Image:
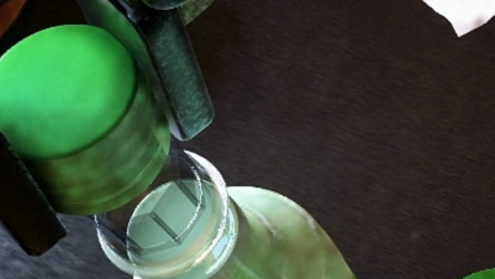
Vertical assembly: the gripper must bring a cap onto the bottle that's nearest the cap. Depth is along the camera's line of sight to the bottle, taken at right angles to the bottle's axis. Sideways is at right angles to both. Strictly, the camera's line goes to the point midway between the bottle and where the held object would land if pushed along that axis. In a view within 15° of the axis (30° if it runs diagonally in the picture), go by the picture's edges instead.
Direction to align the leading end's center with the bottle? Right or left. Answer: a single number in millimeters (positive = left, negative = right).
-0.5
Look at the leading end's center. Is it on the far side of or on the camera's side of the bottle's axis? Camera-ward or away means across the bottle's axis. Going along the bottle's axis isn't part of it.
far side
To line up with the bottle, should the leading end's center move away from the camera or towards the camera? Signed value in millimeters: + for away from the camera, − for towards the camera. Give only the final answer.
-2.0
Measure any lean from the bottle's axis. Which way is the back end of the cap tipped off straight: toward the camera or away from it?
The back end is tipped away from the camera.
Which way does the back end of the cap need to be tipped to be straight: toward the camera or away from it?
The back end needs to be tipped toward the camera.
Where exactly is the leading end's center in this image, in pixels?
(95, 148)
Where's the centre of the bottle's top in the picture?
(125, 174)
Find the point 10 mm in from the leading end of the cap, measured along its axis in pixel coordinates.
(74, 115)
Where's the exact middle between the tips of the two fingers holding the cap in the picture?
(92, 151)
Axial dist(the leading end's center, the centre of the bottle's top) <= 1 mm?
no
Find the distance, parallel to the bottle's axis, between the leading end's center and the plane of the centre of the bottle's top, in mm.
9.0 mm
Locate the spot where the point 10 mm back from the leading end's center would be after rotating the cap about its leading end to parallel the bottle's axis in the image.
(70, 122)
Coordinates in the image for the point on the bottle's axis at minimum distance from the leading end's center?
(105, 153)
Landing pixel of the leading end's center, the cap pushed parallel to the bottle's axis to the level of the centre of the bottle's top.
(116, 169)
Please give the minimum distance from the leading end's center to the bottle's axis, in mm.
2.1
